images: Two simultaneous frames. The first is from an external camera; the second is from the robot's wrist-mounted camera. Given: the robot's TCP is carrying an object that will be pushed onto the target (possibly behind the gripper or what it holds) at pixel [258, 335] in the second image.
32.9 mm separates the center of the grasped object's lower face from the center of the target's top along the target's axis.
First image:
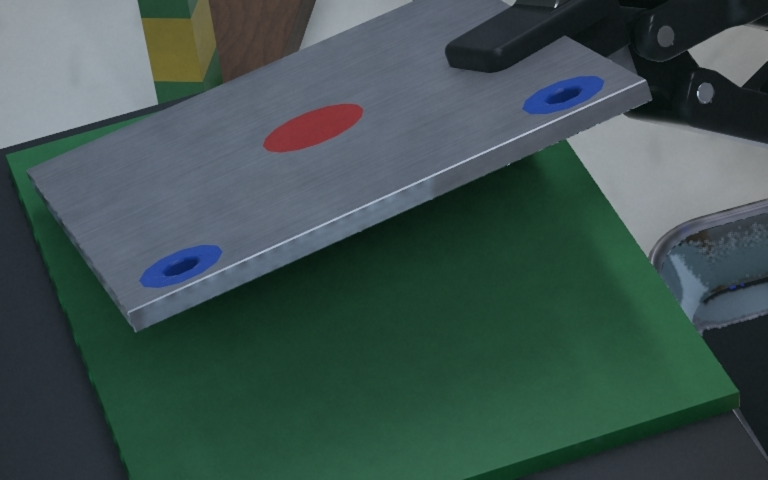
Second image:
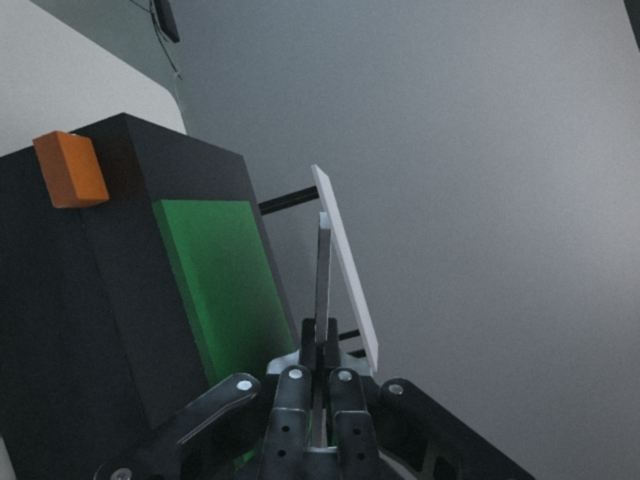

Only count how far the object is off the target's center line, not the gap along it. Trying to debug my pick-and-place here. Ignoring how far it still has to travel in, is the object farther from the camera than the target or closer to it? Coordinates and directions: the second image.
Farther
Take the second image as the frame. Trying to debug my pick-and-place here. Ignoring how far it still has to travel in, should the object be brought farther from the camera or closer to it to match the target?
Closer
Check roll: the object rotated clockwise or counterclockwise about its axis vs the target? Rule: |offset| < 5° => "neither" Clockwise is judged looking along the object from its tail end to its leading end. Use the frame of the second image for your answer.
neither
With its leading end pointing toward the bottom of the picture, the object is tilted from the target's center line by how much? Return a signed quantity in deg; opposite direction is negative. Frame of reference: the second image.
-17
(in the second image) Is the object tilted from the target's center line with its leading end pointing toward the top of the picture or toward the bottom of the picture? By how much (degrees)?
Up, 17°
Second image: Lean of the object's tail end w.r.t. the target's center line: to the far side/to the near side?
Far side
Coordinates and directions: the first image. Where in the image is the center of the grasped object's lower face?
[320, 147]
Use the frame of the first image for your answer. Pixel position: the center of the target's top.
[343, 263]
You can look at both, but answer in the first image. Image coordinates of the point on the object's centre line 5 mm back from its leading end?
[313, 127]
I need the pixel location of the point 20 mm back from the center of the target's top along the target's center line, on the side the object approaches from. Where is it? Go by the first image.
[333, 197]
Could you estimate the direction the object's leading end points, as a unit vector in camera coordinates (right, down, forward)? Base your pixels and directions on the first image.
[0.33, 0.87, 0.36]
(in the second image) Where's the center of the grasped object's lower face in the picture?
[314, 324]
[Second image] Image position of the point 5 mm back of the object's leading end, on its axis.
[323, 325]
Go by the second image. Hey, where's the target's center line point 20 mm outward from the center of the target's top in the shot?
[291, 326]
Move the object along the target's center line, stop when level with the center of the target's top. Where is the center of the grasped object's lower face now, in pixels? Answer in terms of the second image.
[260, 339]
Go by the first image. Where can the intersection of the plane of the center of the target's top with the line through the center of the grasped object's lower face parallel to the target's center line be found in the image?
[337, 257]
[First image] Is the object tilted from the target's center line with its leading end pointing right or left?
Right
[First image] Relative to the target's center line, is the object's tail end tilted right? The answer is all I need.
No
